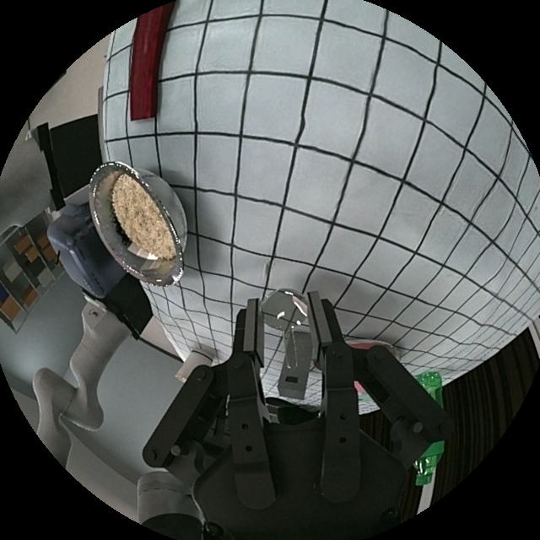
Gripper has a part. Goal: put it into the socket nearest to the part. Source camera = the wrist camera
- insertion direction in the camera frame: [0.11, 0.75, 0.65]
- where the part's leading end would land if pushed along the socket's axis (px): [292, 371]
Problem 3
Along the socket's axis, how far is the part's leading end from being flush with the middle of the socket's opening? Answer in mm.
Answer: Hard to tell from this far: probably 8 to 32 mm. A closer look would help.
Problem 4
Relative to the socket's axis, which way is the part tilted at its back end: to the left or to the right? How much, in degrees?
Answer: left, 1°
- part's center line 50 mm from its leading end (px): [290, 348]
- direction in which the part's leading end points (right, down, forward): [0.14, 0.74, 0.66]
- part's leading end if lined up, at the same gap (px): [291, 375]
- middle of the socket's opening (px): [291, 379]
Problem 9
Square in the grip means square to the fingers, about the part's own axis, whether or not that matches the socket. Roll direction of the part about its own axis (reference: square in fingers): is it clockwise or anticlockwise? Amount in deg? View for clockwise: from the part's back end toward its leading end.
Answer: Hard to tell from this view: somewhere between 16° clockwise and 12° anticlockwise. A closer look or another angle would help.
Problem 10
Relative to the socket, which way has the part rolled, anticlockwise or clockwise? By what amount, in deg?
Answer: Unclear from this view: probably between 10° anticlockwise and 38° anticlockwise. I'd look again from closer, or from another side.
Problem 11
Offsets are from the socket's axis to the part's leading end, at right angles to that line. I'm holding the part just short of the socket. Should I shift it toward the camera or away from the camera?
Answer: I should shift it toward the camera.
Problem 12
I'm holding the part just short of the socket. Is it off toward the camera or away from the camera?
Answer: It's off away from the camera.
